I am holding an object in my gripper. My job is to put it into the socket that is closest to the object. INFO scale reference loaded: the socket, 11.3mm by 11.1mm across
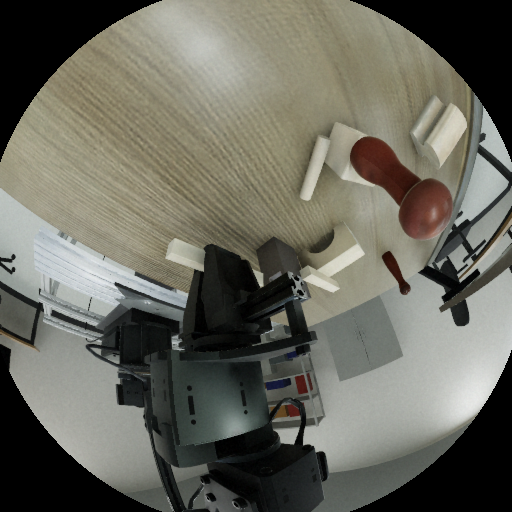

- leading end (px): (258, 280)
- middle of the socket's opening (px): (276, 281)
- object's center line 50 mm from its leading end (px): (199, 259)
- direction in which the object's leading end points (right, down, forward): [0.71, 0.33, 0.62]
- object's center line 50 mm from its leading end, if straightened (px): (199, 260)
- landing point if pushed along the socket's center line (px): (272, 285)

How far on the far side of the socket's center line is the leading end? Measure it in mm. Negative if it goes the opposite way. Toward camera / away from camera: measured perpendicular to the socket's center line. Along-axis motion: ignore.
2.9

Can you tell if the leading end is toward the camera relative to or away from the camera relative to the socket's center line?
away

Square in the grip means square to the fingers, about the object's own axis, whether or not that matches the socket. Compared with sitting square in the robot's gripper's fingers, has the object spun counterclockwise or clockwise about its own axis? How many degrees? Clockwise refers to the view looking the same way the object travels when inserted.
clockwise, 14°

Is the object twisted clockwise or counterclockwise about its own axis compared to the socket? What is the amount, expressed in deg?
clockwise, 15°

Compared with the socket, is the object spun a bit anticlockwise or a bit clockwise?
clockwise

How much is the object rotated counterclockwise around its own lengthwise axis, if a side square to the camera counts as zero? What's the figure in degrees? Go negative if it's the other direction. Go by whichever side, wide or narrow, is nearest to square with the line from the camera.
26
